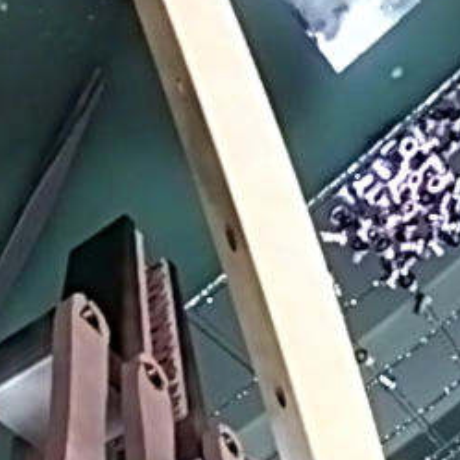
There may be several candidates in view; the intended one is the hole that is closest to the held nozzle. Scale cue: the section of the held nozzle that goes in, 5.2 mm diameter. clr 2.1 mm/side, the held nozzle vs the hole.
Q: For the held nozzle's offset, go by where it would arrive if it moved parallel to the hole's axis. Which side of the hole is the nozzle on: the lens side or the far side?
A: the far side
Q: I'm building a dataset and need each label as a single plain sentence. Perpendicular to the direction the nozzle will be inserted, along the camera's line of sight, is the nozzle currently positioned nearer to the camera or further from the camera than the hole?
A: It is positioned further from the camera.
